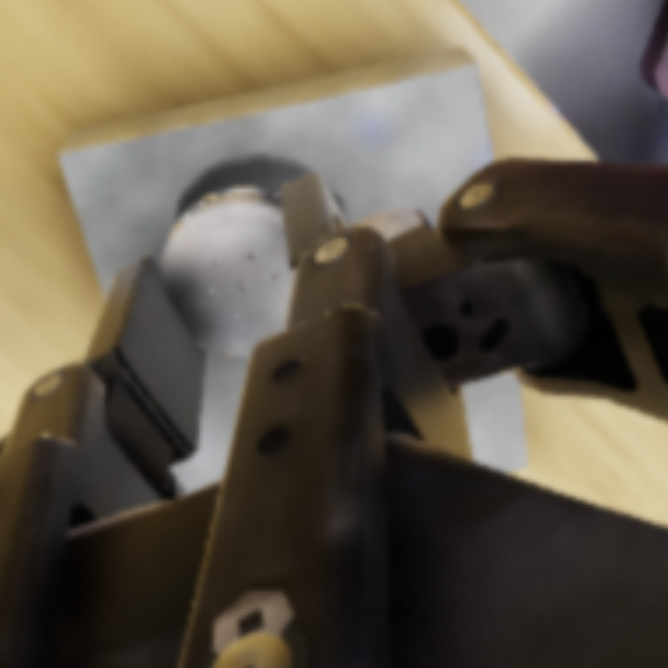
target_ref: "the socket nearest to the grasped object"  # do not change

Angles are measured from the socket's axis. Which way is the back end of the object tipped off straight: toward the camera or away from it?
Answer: The back end is tipped toward the camera.
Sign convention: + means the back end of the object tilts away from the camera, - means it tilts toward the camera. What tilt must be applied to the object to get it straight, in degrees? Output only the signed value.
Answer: +8
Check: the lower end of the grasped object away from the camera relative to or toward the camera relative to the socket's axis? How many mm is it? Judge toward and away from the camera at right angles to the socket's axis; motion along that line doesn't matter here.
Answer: 0.0 mm
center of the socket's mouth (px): [260, 239]
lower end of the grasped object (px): [246, 265]
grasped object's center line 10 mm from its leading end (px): [243, 284]
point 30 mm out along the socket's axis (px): [251, 317]
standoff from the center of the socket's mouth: 11.8 mm
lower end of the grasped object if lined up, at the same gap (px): [257, 266]
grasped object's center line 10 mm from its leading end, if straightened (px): [242, 291]
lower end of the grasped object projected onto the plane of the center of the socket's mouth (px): [250, 238]
